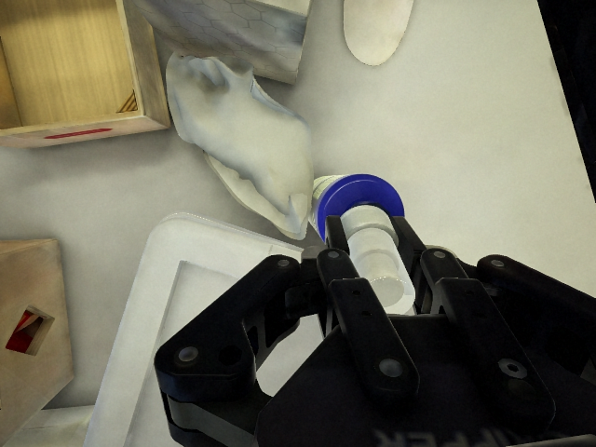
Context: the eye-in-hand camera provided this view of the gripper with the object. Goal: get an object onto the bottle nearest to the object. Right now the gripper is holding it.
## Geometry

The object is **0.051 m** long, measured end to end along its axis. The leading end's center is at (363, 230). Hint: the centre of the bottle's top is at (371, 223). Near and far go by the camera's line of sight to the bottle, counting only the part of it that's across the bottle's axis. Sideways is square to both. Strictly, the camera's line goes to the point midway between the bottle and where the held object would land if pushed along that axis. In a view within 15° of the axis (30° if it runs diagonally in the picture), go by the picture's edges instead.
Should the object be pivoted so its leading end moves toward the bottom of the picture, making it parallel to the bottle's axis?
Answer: Yes

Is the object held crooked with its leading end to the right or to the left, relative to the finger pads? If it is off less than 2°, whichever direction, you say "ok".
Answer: ok

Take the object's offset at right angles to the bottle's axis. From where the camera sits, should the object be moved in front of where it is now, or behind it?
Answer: behind

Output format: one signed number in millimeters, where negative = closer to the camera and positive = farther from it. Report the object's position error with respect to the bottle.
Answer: -3.8

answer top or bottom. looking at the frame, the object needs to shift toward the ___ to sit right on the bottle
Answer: top

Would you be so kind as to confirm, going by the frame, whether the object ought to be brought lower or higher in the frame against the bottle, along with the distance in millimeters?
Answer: Higher, 5.0 mm
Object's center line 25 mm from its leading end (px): (372, 259)
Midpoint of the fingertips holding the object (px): (362, 232)
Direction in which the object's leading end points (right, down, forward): [0.00, -0.49, 0.87]
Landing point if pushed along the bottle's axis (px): (360, 228)
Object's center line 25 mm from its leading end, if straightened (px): (377, 238)
